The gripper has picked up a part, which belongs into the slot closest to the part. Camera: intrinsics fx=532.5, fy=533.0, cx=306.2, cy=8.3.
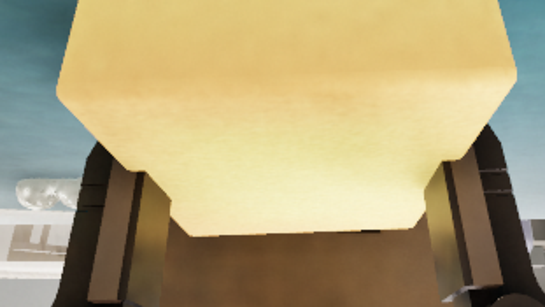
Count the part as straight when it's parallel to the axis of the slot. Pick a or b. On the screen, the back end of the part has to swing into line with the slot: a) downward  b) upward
a
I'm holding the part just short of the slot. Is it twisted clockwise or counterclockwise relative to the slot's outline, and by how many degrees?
Counterclockwise, 3 degrees.
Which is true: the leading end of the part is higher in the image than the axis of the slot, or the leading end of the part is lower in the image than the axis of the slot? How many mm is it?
Lower, 5.6 mm
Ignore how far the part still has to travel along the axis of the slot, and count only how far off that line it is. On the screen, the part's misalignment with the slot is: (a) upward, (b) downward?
(b) downward
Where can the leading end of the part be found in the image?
[300, 197]
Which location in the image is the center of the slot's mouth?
[286, 194]
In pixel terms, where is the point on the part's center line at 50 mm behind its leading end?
[291, 141]
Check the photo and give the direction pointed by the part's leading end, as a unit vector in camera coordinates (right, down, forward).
[0.03, 0.55, 0.83]
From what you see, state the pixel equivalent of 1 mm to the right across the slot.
2.8
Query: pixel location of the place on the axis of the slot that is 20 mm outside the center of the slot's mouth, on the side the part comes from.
[282, 184]
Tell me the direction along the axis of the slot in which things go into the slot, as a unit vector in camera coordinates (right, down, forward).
[0.03, 0.47, 0.88]
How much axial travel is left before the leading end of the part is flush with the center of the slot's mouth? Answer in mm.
Unclear from nearly end-on: about 13 to 35 mm. A look from the side would help.
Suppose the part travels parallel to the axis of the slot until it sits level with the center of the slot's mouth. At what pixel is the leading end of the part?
[304, 211]
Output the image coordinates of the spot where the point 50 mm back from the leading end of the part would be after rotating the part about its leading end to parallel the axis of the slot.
[291, 162]
